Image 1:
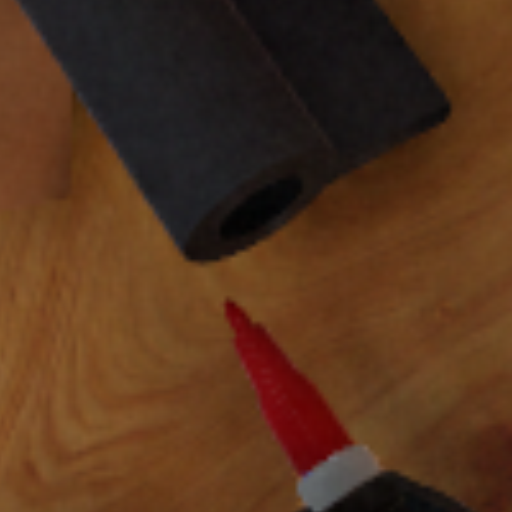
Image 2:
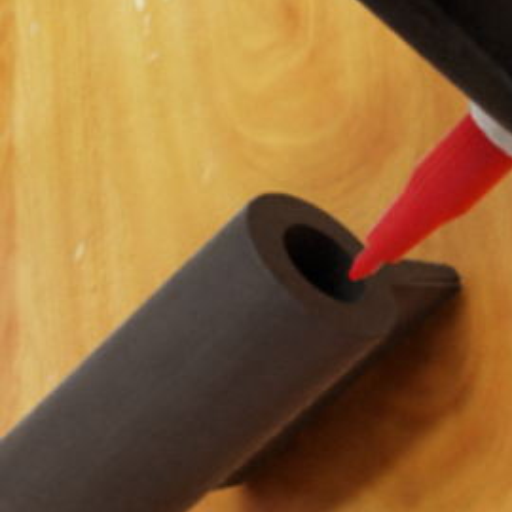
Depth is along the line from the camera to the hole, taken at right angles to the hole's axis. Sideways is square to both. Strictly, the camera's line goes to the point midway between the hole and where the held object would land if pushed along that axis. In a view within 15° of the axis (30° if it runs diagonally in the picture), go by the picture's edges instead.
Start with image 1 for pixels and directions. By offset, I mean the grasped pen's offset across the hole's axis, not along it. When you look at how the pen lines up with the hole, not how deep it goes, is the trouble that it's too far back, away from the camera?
Yes
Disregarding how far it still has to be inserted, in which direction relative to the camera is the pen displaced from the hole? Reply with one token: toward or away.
away
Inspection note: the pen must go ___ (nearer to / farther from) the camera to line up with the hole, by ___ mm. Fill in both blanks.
Nearer to, 4 mm
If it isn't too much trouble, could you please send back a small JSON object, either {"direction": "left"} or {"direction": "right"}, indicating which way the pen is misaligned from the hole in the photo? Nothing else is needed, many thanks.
{"direction": "left"}
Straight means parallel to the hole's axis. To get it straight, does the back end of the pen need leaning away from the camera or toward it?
Away from the camera
